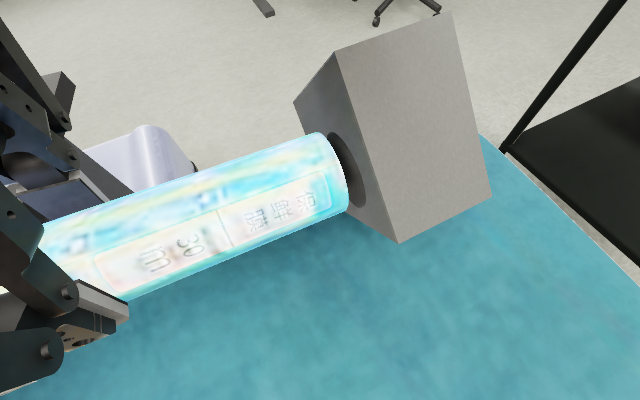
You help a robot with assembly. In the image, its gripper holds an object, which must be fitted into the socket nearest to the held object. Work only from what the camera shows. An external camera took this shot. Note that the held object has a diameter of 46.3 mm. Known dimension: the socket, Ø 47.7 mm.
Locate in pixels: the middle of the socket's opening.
[344, 171]

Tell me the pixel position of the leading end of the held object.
[329, 172]

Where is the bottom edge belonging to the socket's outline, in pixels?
[360, 208]

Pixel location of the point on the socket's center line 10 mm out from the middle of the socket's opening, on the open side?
[329, 178]

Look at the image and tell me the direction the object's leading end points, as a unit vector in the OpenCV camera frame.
[0.90, -0.36, 0.23]

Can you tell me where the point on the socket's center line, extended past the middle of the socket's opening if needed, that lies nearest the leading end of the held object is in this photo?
[329, 177]

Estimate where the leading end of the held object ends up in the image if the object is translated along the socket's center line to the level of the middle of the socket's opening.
[345, 165]

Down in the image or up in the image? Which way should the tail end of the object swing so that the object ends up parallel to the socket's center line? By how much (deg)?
3 deg down

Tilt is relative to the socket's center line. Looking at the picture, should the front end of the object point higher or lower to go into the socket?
higher

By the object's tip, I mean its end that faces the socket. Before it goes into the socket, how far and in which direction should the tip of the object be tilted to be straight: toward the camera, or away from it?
3° toward the camera

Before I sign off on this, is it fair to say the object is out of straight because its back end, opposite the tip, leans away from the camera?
No

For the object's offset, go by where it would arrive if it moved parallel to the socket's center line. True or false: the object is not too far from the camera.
True

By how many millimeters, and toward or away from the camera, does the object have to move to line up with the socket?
5.0 mm away from the camera.
